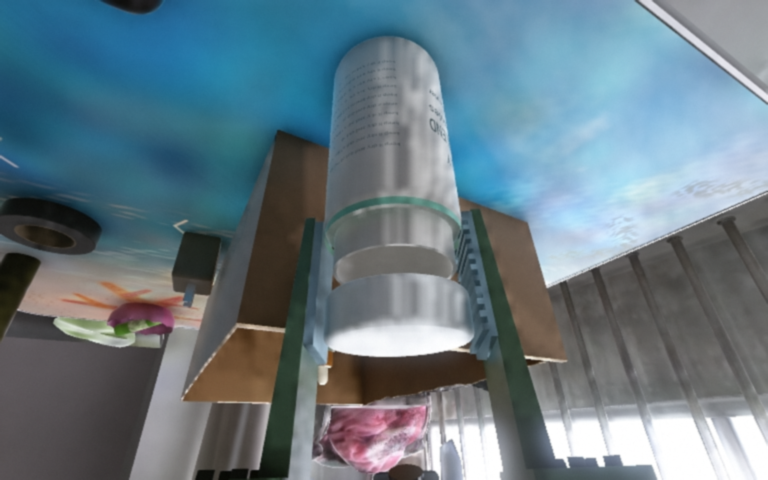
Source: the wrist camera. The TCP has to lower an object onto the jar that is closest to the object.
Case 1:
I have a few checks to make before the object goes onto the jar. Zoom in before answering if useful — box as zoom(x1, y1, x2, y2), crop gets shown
zoom(270, 150, 480, 360)
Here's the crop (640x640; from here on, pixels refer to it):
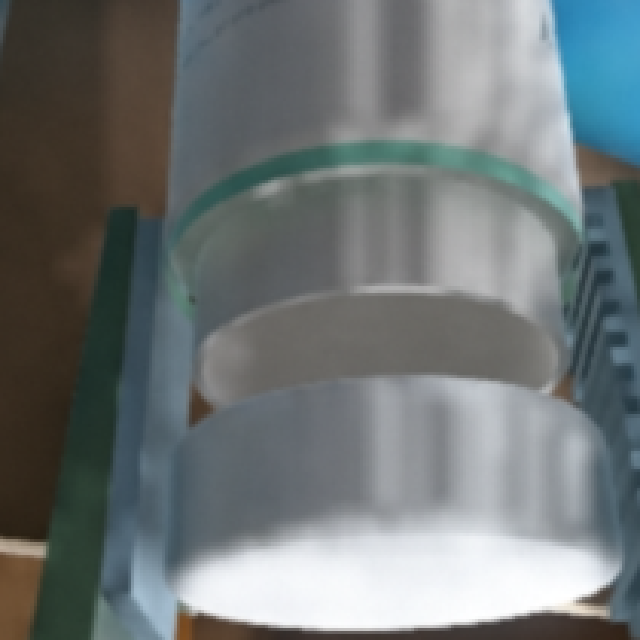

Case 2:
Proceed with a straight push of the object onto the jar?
No. Shift the object 7.5 mm closer to the camera. Then guide it straight on.

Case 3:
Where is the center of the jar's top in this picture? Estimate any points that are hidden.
(379, 376)

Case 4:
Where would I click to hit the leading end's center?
(386, 455)

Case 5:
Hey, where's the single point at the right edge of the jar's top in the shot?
(569, 368)

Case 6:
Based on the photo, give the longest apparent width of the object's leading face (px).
434 px

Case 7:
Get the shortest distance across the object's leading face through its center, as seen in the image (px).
143 px

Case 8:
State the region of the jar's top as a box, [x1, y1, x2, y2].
[191, 285, 568, 442]

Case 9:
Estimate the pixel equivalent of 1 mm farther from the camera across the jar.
3.6

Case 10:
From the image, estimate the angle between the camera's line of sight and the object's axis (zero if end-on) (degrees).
71°

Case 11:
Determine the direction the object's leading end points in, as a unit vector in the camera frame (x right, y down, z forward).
[-0.03, -0.88, 0.48]

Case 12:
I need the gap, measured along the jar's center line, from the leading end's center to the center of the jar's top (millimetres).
6.8 mm

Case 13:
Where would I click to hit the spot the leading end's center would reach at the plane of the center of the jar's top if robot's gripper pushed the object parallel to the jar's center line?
(383, 401)

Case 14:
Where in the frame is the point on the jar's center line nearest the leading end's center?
(382, 431)
